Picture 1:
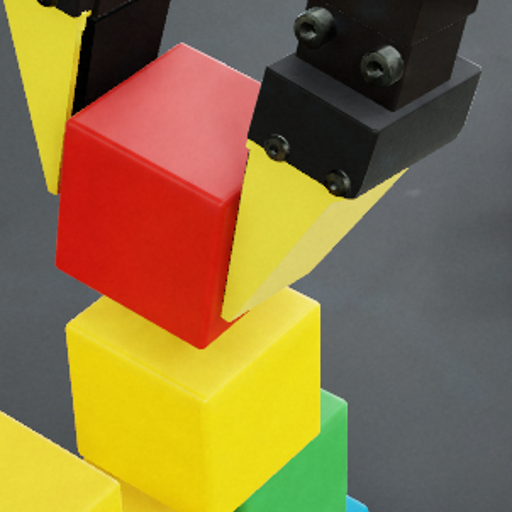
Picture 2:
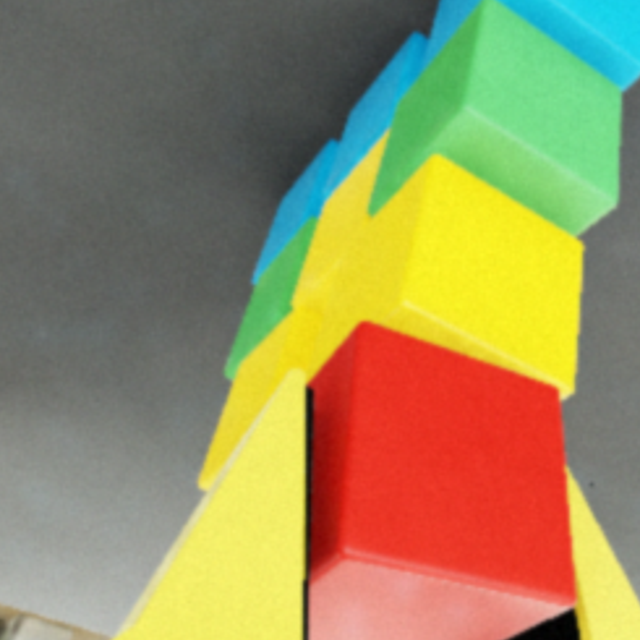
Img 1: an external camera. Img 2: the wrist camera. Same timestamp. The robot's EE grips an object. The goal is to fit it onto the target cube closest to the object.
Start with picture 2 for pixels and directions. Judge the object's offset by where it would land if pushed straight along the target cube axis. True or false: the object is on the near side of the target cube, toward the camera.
True
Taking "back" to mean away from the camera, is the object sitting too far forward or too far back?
too far forward
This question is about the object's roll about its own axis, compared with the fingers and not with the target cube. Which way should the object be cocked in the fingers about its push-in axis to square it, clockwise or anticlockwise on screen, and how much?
clockwise, 1.9°
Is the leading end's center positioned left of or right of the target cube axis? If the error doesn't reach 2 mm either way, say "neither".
left
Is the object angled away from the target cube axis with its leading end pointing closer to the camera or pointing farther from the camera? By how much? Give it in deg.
farther, 1.3°
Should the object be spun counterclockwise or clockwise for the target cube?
Clockwise
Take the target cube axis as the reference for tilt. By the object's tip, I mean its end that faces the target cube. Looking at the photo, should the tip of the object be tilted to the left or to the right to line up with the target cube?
To the right.
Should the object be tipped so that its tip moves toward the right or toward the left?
Its tip should move toward the right.
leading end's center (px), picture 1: [182, 265]
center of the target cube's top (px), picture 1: [193, 312]
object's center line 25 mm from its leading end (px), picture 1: [197, 143]
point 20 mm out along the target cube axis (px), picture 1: [188, 216]
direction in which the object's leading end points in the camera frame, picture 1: [-0.11, 0.76, 0.64]
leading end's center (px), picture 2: [411, 404]
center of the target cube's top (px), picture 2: [433, 392]
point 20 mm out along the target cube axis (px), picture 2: [409, 518]
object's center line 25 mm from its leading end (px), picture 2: [403, 581]
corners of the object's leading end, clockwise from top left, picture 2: [361, 314], [562, 384], [449, 472], [270, 422]
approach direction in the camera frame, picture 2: [0.14, -0.78, 0.61]
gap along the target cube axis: 5.5 mm
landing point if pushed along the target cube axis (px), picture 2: [418, 371]
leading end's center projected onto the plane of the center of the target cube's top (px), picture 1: [183, 291]
